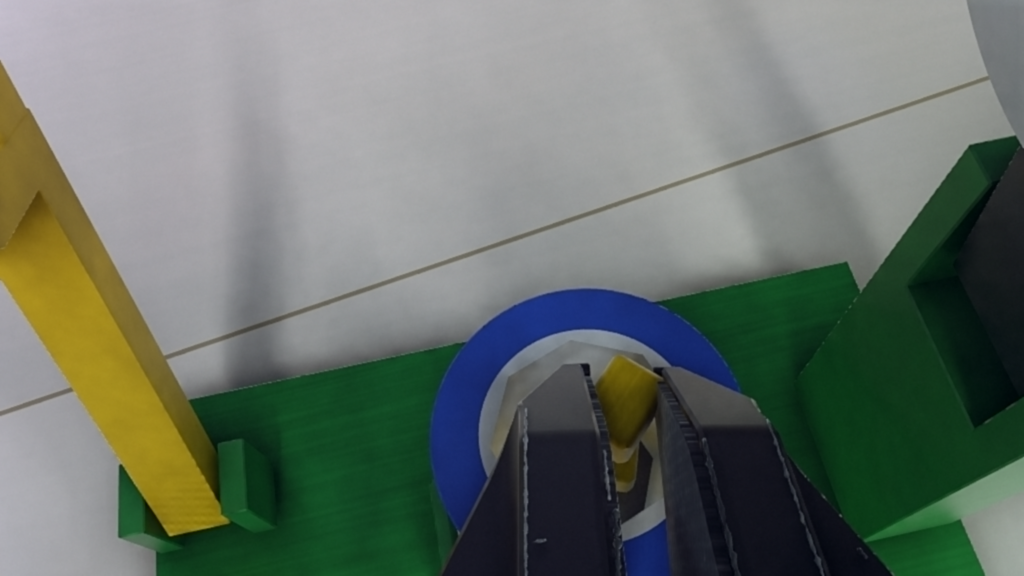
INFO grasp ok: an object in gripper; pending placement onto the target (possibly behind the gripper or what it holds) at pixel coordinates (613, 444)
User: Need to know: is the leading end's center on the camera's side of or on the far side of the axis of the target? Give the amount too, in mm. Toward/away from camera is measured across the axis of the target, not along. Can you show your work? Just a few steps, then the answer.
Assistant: Leading end at (618, 418), target at (613, 444)
Gap along the axis ≈ 20.4 mm
Pushed straight on, it lands at (610, 458)
Its miss has a component of 13.5 px towards the camera
Scale that way ≈ 6.28 px/mm
Offset = 13.5 / 6.28 = 2.1 mm
Final answer: Camera's side, 2.1 mm
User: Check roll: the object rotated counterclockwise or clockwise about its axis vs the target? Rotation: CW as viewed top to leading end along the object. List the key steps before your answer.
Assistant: Across its leading end, its midline runs from (592, 403) to (644, 434)
Matched to the target, that would run from (588, 414) to (648, 422)
So it's rolled about 25° clockwise
Final answer: Clockwise
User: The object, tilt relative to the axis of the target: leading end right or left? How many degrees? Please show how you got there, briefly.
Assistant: Leading end at (618, 418)
10 mm back along its center line: (623, 393)
If it were straight, that would be at (623, 394)
The difference has a component of 0.1 px right
At about 8.28 px/mm, that's 0.1 / 8.28 = 0.0 mm
Its top leans asin(0.0 / 10) = 0° that way
Final answer: 0 deg
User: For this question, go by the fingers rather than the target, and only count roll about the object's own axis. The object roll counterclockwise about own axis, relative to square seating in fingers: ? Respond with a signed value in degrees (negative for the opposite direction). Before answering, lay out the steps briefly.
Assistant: Across its leading end, its midline runs from (592, 403) to (644, 434)
Square in the fingers, that would run from (588, 419) to (648, 418)
So it's rolled about 34° clockwise
Final answer: -34
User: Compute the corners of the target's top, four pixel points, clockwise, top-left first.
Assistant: (591, 407), (642, 414), (636, 483), (583, 476)
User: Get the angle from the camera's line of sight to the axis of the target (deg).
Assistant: 16 deg
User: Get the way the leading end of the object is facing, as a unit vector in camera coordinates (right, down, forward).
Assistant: [0.05, 0.44, 0.89]
